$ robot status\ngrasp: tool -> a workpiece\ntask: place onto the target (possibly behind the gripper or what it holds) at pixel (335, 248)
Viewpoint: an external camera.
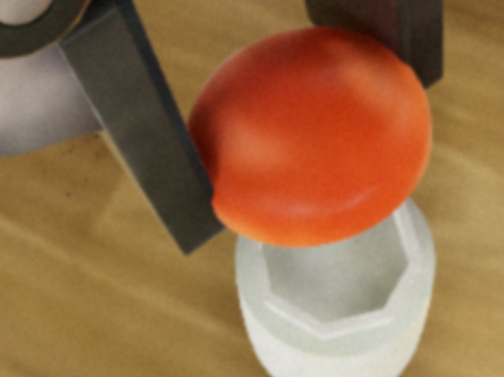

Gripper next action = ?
Tilt the workpiece's top 8.1° right and 11.9° closer to the camera, pivoting on its bottom. Move the workpiece 3.0 mm right and 8.8 mm closer to the camera. Then push it straight on.
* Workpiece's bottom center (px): (309, 141)
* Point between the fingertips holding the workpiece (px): (275, 115)
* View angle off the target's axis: 16.9°
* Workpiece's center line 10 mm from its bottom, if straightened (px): (307, 101)
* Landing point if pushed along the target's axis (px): (312, 187)
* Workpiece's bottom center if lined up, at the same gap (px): (336, 210)
